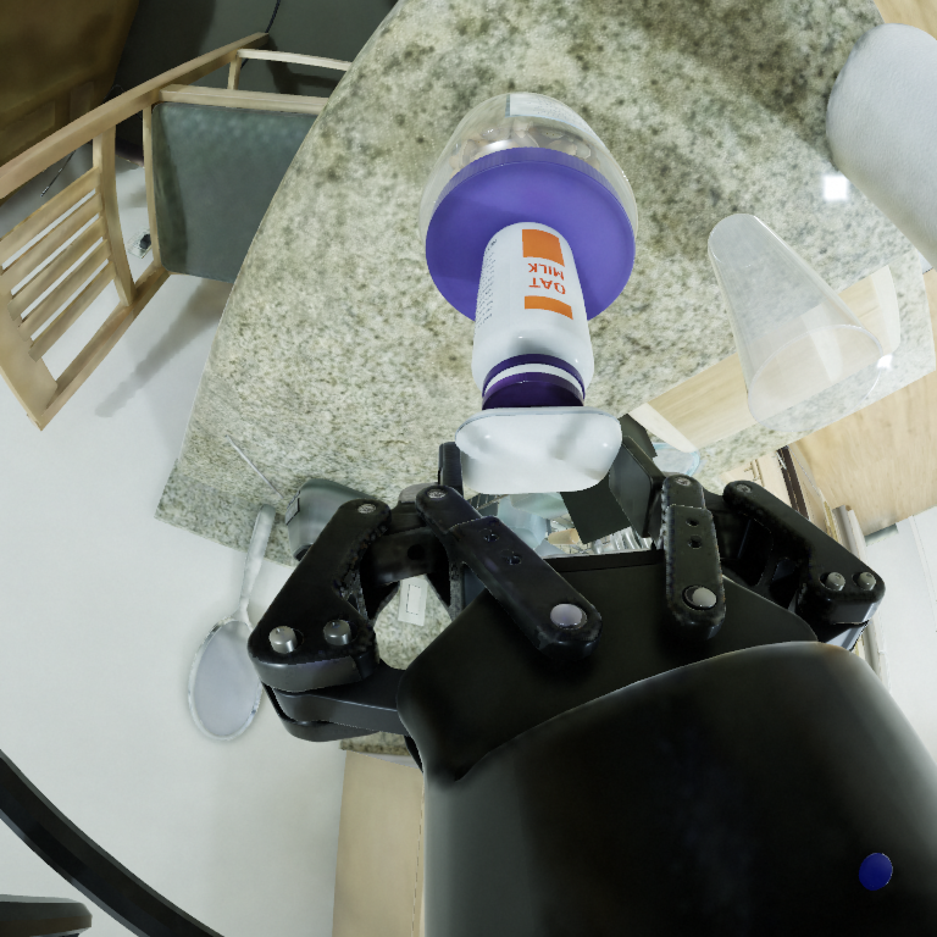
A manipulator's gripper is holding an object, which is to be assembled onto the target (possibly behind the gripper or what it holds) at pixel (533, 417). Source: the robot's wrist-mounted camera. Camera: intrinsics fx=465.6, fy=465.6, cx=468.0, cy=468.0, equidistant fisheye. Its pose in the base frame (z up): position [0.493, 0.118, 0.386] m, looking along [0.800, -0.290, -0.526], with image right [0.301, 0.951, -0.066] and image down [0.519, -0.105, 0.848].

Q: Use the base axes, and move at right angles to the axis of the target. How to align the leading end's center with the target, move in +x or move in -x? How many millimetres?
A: 5 mm -x
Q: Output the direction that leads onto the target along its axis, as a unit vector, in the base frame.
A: [0.00, 0.00, -1.00]
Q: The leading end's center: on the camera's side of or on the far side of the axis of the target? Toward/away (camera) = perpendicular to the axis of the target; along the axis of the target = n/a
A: far side
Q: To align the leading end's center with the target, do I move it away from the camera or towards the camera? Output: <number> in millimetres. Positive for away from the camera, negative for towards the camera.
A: -5
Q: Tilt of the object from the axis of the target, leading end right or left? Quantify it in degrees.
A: 5.4 degrees left
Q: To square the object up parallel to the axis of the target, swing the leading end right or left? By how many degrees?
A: 5.4 degrees right
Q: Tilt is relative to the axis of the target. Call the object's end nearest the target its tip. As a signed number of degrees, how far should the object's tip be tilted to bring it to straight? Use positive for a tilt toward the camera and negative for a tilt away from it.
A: -3.9°
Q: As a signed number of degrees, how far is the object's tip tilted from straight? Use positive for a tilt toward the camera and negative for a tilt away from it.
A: +3.9°
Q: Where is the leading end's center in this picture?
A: [534, 431]
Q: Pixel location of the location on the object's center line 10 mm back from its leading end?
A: [537, 454]
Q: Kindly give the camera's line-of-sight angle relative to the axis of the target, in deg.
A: 51.7
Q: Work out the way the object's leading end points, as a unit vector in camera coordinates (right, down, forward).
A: [-0.04, -0.88, 0.48]
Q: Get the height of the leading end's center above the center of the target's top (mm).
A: 3
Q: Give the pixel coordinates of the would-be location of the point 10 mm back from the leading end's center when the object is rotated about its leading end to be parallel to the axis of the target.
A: [535, 453]
